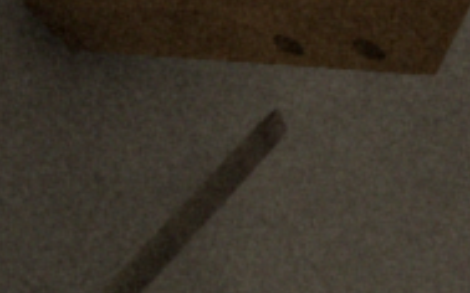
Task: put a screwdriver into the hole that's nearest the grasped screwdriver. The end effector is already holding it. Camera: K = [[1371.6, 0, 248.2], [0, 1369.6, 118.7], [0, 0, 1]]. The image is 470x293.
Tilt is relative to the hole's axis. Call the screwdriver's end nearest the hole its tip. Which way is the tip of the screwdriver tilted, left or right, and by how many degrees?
Right, 12 degrees
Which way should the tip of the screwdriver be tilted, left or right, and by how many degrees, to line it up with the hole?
Left, 12 degrees
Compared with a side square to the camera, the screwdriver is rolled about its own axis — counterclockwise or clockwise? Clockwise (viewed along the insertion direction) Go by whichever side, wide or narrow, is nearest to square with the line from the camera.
clockwise
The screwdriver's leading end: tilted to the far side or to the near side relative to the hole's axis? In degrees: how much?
far side, 11°
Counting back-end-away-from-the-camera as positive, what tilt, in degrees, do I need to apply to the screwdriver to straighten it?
11 degrees
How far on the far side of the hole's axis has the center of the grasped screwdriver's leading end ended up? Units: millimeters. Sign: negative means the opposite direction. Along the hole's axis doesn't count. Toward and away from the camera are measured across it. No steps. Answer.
-1
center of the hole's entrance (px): (288, 45)
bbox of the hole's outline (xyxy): [272, 34, 303, 55]
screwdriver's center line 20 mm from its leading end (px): (209, 197)
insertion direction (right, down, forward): [0.45, -0.81, 0.36]
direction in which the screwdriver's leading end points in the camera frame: [0.59, -0.62, 0.52]
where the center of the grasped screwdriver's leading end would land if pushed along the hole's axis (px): (315, 56)
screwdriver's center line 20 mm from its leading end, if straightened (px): (226, 219)
